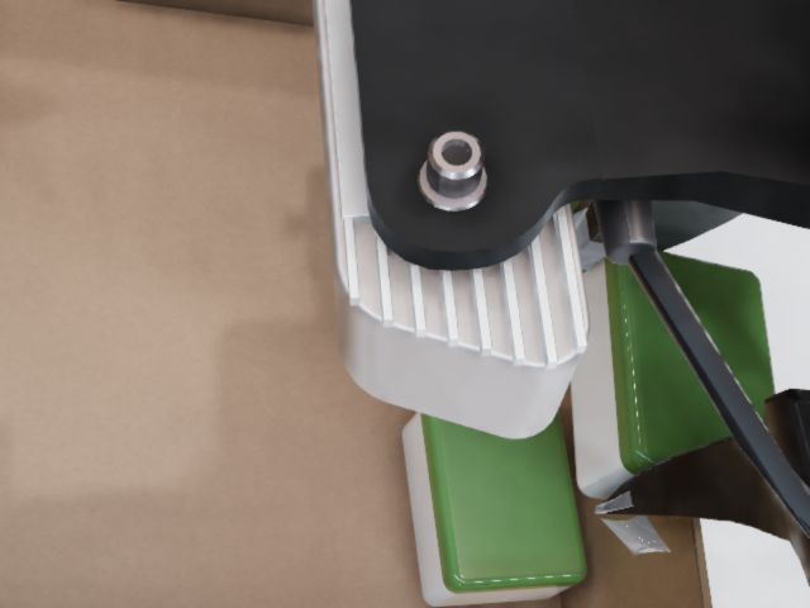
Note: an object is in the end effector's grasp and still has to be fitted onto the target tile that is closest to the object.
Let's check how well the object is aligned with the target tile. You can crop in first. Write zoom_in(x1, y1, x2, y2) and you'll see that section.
zoom_in(290, 168, 730, 608)
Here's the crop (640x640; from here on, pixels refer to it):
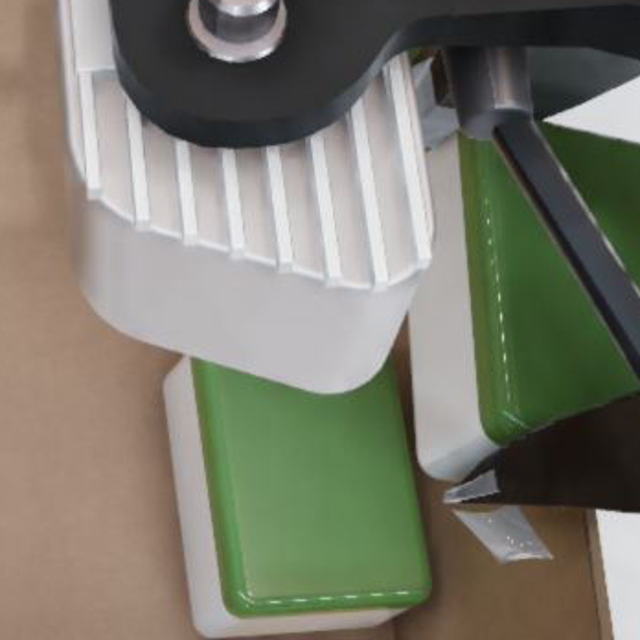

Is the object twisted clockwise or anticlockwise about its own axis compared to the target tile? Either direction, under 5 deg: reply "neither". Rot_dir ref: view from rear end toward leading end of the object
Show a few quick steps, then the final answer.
Across its leading end, its midline runs from (494, 192) to (520, 494)
Matched to the target tile, that would run from (477, 190) to (537, 495)
So it's rolled about 7° clockwise
=> clockwise

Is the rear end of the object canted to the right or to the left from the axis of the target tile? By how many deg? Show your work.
Leading end at (506, 337)
10 mm back along its center line: (549, 312)
If it were straight, that would be at (541, 311)
The difference has a component of 7.9 px to the right
At about 6.96 px/mm, that's 7.9 / 6.96 = 1.1 mm
Its rear end leans asin(1.1 / 10) = 6° that way, so its leading end points to the left
=> 6 deg right

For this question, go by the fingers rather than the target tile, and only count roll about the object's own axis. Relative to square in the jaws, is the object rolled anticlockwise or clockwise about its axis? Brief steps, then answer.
Across its leading end, its midline runs from (494, 192) to (520, 494)
Square in the fingers, that would run from (480, 190) to (534, 495)
So it's rolled about 6° clockwise
=> clockwise

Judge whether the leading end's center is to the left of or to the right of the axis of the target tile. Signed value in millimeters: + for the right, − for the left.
+9.7

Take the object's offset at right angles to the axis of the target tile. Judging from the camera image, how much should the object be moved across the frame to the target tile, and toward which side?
9.7 mm toward the left

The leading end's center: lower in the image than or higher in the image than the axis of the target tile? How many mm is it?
5.1 mm higher

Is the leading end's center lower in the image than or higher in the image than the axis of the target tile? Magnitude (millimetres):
5.1 mm higher
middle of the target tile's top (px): (317, 462)
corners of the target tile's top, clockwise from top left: (200, 329), (391, 327), (438, 598), (237, 610)
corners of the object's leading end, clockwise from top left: (393, 171), (590, 211), (623, 508), (412, 479)
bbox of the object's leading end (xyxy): [393, 171, 623, 508]
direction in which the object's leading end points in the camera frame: [-0.40, 0.40, 0.83]
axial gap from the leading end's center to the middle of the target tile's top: 45.2 mm
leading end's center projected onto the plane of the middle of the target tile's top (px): (374, 436)
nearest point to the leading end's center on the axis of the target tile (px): (443, 366)
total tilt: 7 deg
